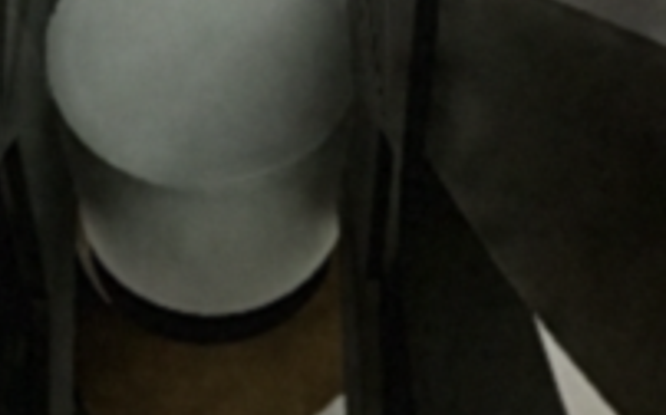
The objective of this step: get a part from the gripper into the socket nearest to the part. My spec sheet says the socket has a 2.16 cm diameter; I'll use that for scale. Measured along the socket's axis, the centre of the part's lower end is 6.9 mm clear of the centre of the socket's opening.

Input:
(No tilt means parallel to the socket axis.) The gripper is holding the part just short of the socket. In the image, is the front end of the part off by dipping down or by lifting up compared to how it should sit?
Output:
down

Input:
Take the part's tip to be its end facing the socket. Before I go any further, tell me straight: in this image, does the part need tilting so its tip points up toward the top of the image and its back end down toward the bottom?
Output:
Yes
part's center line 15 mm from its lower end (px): [207, 90]
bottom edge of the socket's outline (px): [207, 344]
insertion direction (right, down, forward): [0.00, 0.27, 0.96]
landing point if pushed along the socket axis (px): [214, 201]
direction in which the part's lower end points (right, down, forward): [0.01, 0.47, 0.88]
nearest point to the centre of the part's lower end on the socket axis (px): [206, 189]
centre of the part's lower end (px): [212, 185]

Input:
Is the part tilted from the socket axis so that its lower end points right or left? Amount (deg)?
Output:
0.6 deg right
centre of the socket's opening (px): [208, 204]
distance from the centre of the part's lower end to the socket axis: 0.5 mm
